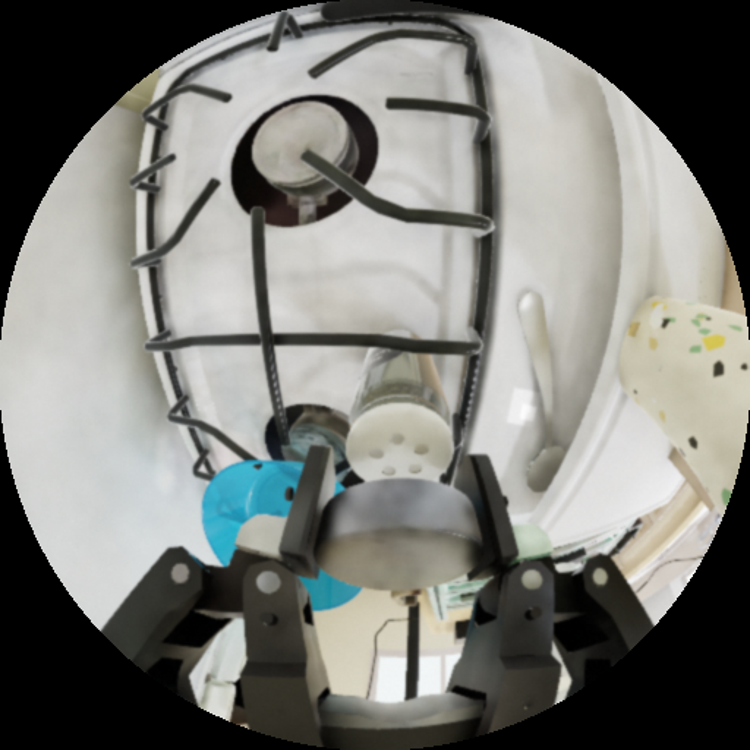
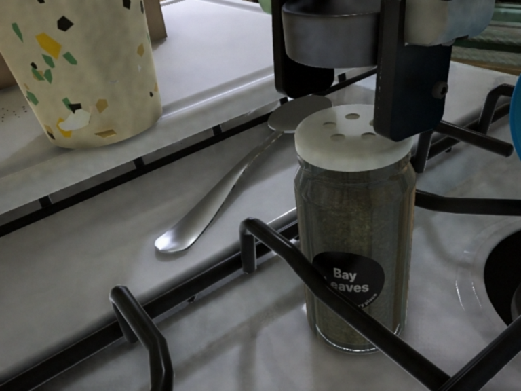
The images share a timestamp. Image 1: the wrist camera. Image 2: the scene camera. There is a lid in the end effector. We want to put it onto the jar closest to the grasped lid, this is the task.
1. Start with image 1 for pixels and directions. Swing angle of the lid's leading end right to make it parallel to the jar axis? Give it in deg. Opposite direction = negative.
1.1
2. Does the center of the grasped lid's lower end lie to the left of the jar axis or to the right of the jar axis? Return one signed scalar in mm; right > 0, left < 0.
0
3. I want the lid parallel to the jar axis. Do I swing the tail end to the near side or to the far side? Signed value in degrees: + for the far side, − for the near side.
-0.1
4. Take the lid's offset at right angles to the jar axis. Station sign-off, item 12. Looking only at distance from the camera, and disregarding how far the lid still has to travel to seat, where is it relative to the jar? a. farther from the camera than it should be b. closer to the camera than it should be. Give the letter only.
a
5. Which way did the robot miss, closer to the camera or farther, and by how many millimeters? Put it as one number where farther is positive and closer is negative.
+2 mm
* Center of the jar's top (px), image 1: (399, 457)
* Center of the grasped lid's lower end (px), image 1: (398, 525)
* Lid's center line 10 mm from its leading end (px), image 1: (398, 555)
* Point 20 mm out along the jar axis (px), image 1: (399, 501)
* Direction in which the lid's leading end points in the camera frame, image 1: [0.05, -0.42, 0.90]
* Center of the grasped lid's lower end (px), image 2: (356, 44)
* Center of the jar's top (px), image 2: (352, 127)
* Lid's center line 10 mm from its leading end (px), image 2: (355, 10)
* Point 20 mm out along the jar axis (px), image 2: (351, 69)
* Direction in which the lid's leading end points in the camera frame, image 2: [0.14, 0.83, 0.54]
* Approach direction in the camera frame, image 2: [0.12, 0.82, 0.55]
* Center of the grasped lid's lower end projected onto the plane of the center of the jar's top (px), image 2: (358, 124)
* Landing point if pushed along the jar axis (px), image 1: (398, 461)
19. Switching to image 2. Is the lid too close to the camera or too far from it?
Too far
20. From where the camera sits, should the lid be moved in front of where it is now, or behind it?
in front
